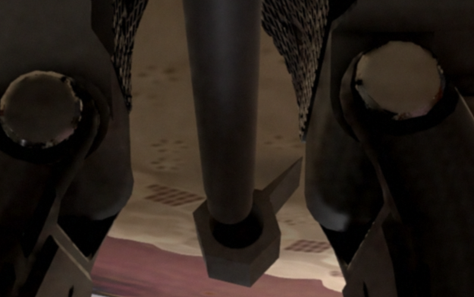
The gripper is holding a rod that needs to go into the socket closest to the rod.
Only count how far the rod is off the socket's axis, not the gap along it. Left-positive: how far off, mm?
2 mm
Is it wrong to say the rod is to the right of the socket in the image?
Yes
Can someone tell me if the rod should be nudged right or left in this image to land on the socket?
It should be nudged right.
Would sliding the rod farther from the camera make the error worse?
Yes
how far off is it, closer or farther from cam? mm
farther, 3 mm
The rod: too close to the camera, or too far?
Too far
